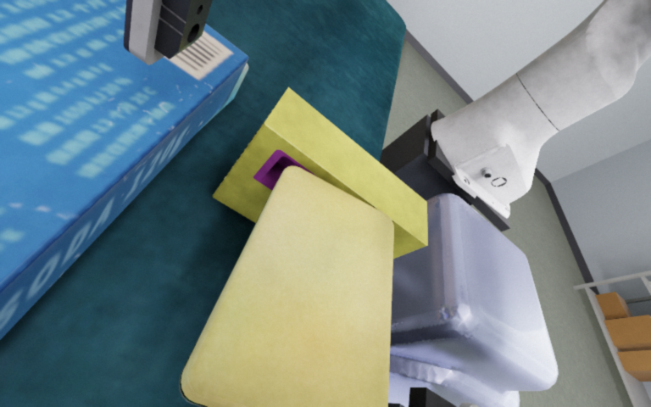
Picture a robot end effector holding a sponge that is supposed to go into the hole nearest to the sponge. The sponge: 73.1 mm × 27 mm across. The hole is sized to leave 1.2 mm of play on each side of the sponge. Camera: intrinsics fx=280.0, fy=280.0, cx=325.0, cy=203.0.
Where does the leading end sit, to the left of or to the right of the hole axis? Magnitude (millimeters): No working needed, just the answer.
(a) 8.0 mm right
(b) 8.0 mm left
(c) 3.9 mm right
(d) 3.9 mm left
a

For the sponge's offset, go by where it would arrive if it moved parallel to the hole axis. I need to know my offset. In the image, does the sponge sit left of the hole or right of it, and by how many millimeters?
Right of it, 8.0 mm

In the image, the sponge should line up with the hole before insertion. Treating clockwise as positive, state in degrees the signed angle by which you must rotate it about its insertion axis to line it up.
+10.3°

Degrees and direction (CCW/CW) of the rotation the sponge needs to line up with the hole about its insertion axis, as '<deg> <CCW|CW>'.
10.3 CW

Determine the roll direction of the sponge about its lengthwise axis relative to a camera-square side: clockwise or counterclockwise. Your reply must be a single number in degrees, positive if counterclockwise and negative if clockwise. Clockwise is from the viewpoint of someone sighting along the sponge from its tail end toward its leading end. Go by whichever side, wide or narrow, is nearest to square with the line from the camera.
-19.0

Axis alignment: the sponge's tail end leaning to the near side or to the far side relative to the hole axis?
near side

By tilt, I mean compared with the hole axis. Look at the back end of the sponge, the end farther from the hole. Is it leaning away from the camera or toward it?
Toward it

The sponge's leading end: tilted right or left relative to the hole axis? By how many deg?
0.8 deg left

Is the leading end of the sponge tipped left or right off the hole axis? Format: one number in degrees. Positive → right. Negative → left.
-0.8

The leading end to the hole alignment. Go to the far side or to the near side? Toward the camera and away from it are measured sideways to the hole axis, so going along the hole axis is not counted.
far side

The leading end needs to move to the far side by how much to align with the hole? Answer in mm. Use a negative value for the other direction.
+5.9

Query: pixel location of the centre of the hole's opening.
[320, 202]

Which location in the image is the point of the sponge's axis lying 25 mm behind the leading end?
[325, 234]

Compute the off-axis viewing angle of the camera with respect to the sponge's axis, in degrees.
45.4

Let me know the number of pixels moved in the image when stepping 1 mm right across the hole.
1.6

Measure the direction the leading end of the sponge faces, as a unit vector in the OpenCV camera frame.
[0.20, -0.69, 0.70]

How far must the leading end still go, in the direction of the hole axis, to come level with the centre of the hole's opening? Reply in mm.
2.3 mm

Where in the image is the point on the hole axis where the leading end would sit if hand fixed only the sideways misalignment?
[319, 205]

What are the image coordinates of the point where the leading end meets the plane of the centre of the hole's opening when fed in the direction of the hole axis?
[334, 200]
